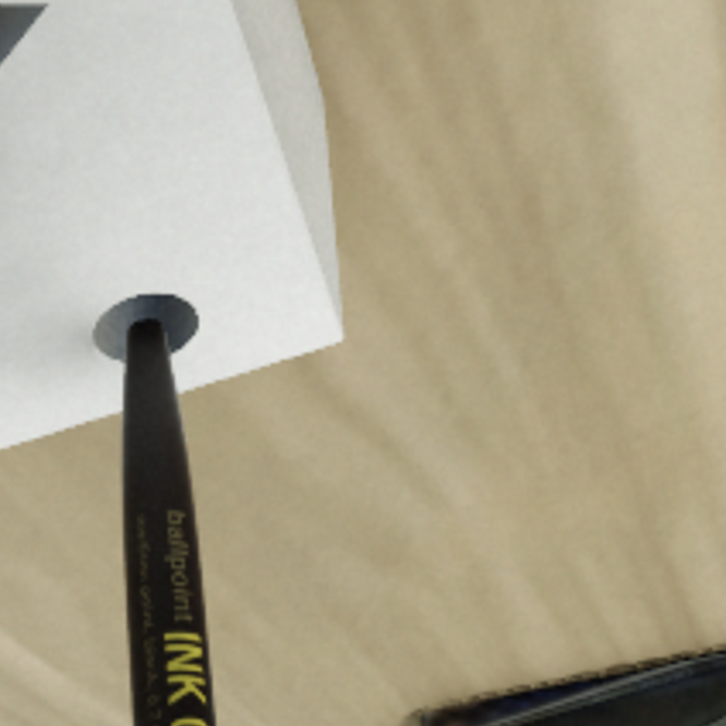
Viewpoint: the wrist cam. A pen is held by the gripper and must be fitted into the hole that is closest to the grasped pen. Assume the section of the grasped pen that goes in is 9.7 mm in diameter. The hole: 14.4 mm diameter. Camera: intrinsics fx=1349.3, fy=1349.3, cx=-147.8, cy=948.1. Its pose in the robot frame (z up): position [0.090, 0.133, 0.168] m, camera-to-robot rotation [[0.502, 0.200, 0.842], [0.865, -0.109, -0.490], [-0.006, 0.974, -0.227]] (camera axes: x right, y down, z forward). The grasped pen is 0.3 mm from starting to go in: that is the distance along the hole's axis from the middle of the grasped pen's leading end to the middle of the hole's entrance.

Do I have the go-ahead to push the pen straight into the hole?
Yes. It's lined up and straight, so guide it straight in.

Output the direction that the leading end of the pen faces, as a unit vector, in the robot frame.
[0.00, -0.02, -1.00]

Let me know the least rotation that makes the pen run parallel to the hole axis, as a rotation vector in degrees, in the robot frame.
[1, 0, 0]
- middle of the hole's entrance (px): [145, 329]
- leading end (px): [145, 331]
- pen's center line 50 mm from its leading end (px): [169, 662]
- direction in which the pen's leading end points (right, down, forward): [-0.01, -0.97, 0.24]
